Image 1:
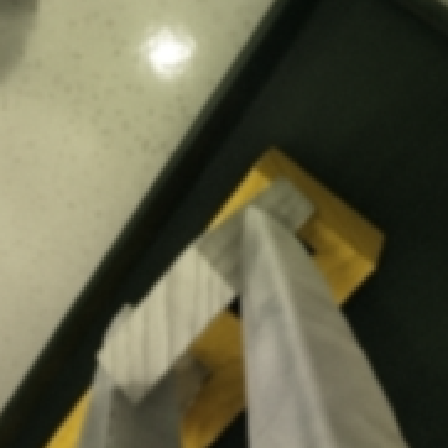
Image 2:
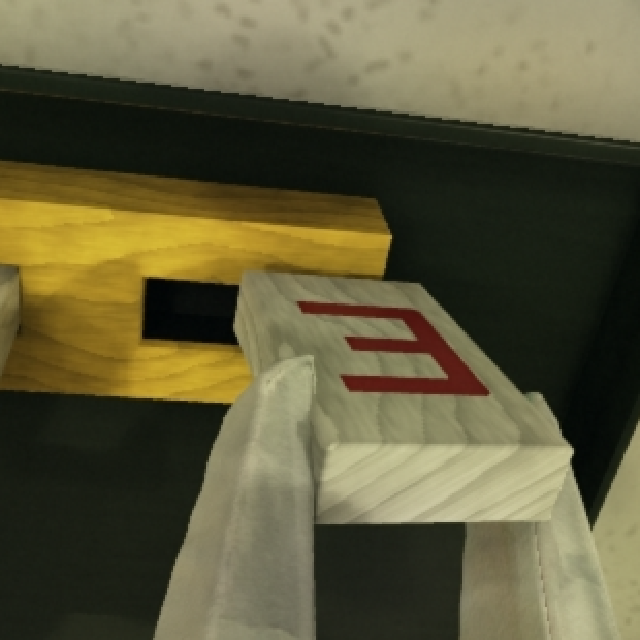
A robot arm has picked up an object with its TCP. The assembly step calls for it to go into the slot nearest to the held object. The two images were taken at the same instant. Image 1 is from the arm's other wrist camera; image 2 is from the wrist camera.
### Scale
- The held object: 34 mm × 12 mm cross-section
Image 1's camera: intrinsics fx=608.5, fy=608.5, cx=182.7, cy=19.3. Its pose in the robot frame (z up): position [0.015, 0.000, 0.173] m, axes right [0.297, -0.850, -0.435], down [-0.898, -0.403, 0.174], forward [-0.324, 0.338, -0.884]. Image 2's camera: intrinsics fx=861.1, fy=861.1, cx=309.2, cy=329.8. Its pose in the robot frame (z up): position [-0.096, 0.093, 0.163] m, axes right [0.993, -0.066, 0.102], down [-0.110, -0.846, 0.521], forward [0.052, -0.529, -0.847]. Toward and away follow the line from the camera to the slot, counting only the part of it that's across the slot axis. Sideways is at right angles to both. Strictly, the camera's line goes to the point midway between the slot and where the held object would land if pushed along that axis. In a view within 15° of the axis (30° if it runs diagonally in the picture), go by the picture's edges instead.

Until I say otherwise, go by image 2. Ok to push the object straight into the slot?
No. Swing the object's rear end 9.0° to the left and 4.1° further from the camera, pivoting on its leading end. Turn it 2.8° anticlockwise, as seen from its rear end. Shift the object 16.8 mm to the left and 3.6 mm further from the camera. Then push it straight in.
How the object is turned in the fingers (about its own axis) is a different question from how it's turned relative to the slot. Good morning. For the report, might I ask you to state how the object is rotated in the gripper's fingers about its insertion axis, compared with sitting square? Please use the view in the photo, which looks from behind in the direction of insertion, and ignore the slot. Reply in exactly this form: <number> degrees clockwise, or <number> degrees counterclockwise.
12.0 degrees counterclockwise
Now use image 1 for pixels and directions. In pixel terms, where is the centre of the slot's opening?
(261, 276)
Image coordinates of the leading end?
(260, 233)
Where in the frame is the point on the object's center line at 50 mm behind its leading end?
(175, 314)
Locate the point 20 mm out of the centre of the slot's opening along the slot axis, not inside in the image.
(236, 319)
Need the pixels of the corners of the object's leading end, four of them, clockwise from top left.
(282, 173), (317, 207), (239, 292), (208, 258)
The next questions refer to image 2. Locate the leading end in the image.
(328, 305)
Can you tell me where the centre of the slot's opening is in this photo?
(238, 318)
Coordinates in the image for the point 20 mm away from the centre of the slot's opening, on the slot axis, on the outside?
(242, 378)
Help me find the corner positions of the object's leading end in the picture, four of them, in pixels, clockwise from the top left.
(241, 268), (421, 281), (407, 340), (232, 330)
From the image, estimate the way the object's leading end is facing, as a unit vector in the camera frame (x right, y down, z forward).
[-0.25, -0.43, 0.87]
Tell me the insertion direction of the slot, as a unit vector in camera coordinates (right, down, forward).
[-0.10, -0.52, 0.85]
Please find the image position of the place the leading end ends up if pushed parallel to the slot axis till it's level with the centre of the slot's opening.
(324, 289)
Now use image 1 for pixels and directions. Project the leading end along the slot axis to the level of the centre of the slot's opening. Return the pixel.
(268, 222)
